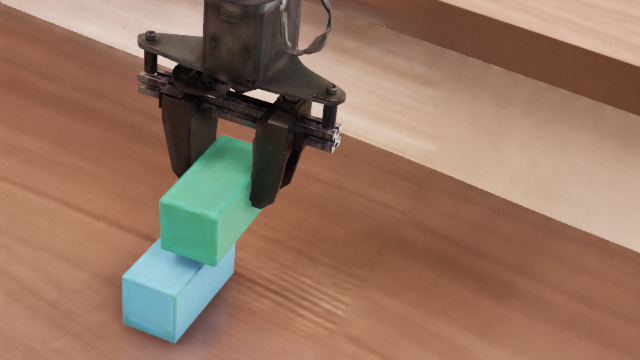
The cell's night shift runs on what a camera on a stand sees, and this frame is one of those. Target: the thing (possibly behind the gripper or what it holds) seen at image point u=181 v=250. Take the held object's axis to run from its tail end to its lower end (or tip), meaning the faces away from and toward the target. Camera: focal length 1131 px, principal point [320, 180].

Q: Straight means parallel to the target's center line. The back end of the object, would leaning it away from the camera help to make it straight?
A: Yes
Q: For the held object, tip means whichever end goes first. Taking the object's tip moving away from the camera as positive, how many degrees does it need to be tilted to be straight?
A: -1.8°
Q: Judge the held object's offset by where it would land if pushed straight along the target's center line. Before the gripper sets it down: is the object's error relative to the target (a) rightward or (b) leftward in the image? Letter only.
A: a
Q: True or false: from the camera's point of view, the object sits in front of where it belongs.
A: False
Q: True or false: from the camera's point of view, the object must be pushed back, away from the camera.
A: False
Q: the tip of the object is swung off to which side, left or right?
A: right
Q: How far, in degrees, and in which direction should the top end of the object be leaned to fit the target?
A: 1.8° to the right
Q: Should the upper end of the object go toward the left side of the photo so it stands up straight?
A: No
